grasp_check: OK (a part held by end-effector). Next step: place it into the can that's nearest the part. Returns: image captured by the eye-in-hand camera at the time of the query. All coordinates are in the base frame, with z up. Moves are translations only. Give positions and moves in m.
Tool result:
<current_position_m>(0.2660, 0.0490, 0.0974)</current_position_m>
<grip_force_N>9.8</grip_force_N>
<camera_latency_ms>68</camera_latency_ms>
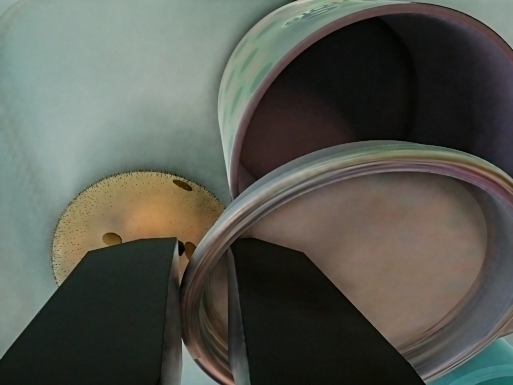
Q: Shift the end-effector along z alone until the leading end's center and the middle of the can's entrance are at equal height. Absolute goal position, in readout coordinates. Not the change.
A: (0.2660, 0.0490, 0.0886)
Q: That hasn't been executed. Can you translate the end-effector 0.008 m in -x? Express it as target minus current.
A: (-0.0080, 0.0000, 0.0000)
